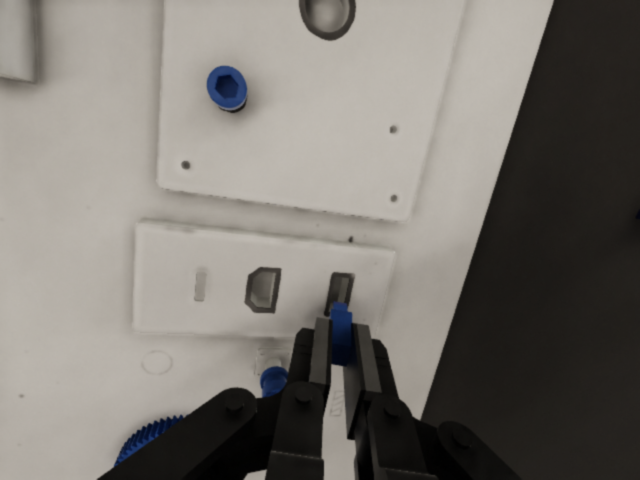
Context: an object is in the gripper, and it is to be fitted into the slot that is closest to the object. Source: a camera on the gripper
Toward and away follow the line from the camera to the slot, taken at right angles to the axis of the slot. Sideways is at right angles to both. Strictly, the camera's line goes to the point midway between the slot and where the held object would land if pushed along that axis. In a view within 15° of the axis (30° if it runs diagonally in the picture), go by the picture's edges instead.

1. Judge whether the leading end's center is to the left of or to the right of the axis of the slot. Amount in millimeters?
left, 6.6 mm
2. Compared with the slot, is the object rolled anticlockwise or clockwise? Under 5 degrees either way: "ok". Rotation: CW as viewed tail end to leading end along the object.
ok
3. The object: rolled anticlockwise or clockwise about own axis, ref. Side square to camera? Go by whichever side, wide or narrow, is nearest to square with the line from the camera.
clockwise
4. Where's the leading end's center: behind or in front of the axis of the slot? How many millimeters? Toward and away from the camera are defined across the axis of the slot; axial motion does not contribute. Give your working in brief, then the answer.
Leading end at (336,319), slot at (339,295)
Gap along the axis ≈ 7.4 mm
Pushed straight in, it lands at (332,311)
Its miss has a component of 11.2 px away from the viewer
Scale that way ≈ 1.75 px/mm
Offset = 11.2 / 1.75 = 6.4 mm
Answer: behind, 6.4 mm
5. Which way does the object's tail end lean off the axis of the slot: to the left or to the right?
left
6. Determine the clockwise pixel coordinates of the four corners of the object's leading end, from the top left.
(333,301), (347,303), (339,337), (326,335)
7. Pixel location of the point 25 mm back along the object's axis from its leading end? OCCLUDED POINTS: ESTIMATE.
(338,353)
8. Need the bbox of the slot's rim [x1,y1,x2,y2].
[328, 276, 350, 313]
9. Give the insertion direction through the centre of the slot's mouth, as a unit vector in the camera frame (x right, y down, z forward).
[-0.20, -0.29, 0.94]
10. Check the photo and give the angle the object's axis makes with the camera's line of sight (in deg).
31 degrees
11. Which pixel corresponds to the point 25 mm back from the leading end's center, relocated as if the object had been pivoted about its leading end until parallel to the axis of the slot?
(352,352)
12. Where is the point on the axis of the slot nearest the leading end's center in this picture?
(343,302)
